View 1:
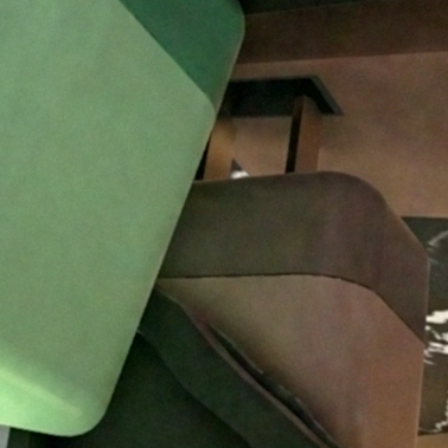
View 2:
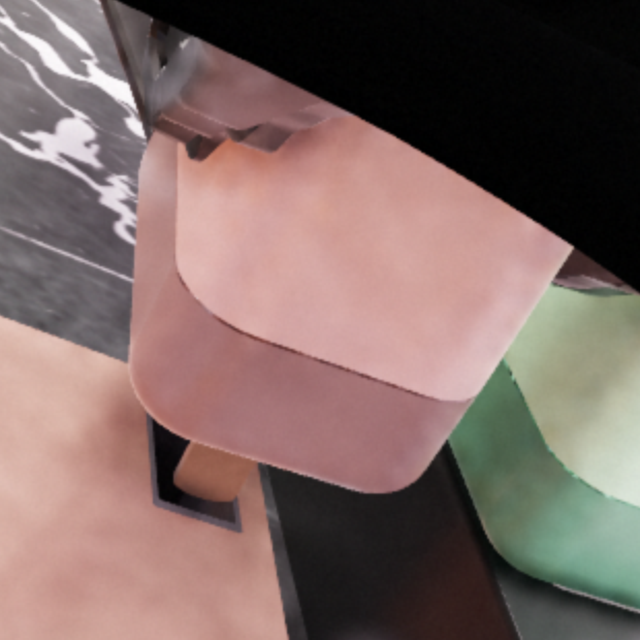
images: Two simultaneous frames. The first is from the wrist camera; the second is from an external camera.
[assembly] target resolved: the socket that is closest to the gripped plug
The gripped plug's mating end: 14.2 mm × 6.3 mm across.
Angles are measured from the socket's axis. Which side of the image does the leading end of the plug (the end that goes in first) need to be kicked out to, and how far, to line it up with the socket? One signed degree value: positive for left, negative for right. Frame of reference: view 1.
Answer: -7.6°

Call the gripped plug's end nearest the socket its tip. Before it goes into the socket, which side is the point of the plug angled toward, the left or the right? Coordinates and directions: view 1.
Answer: It's angled toward the left.

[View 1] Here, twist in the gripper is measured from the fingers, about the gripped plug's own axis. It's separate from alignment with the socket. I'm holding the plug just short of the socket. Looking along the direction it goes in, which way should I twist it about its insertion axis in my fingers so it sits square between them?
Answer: Counterclockwise

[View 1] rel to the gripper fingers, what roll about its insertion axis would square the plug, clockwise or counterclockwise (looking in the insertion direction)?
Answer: counterclockwise

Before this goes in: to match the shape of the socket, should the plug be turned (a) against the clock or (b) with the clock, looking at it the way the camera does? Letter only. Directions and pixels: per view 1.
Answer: a
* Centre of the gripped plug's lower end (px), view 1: [265, 108]
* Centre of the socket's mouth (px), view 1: [269, 98]
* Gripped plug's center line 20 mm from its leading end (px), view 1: [244, 248]
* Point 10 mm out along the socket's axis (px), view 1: [248, 162]
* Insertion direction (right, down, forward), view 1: [0.29, -0.83, 0.47]
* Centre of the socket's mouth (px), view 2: [192, 461]
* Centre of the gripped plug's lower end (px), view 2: [200, 450]
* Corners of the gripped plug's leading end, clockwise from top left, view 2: [170, 394], [228, 413], [230, 508], [168, 490]
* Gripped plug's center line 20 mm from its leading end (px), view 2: [282, 299]
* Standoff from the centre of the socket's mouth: 2 mm
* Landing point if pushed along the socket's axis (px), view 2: [192, 462]
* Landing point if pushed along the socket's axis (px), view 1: [269, 97]

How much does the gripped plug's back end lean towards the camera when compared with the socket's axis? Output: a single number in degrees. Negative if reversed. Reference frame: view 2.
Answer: 7.4

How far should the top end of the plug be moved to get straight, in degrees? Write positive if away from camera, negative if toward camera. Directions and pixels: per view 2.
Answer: +7.4°

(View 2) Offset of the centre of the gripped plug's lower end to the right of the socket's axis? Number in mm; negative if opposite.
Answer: 0
